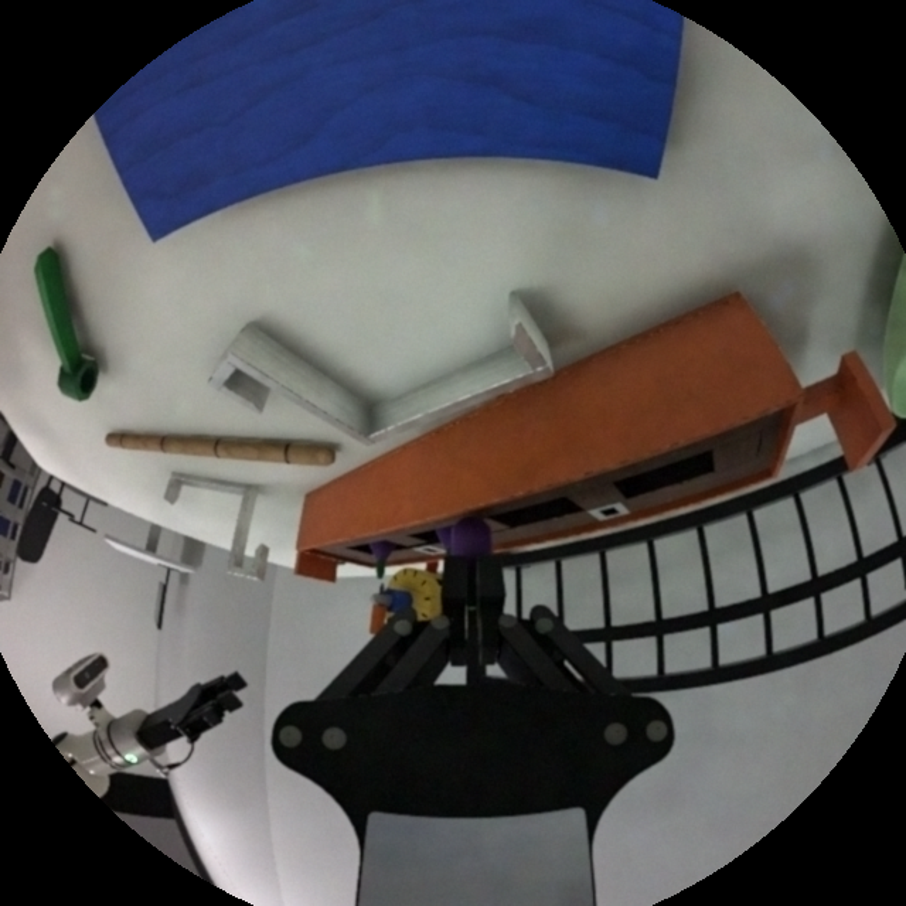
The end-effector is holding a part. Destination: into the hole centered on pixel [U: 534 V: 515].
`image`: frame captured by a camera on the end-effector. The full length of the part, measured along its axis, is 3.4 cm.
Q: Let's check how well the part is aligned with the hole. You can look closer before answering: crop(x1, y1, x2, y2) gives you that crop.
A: crop(290, 440, 660, 810)
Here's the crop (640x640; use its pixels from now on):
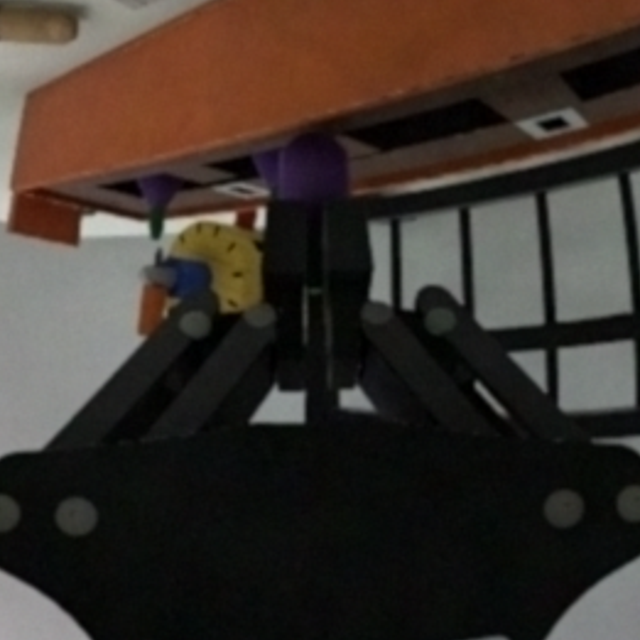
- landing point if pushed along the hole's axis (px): (313, 128)
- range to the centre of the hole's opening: 13.8 cm
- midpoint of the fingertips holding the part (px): (315, 222)
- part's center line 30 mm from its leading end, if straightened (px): (312, 277)
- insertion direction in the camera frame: [0.02, -0.88, 0.48]

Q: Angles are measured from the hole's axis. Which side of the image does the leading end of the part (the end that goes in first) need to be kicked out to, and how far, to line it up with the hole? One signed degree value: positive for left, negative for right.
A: -2°
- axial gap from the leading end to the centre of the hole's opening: 3.5 mm
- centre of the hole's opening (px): (423, 129)

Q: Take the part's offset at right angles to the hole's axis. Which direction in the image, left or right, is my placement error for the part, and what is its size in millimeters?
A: Left, 24.9 mm

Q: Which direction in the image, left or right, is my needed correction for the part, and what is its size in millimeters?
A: Right, 24.9 mm
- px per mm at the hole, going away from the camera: 1.4
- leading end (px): (313, 143)
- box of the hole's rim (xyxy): [330, 96, 514, 154]

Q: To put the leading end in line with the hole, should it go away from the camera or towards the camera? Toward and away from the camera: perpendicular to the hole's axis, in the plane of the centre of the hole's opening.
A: away

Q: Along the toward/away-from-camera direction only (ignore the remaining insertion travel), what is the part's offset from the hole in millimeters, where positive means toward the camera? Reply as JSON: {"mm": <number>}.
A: {"mm": 4.1}

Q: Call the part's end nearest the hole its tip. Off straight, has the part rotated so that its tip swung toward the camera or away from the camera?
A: Away from the camera

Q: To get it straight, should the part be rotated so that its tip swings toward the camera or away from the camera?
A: Toward the camera
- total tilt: 12°
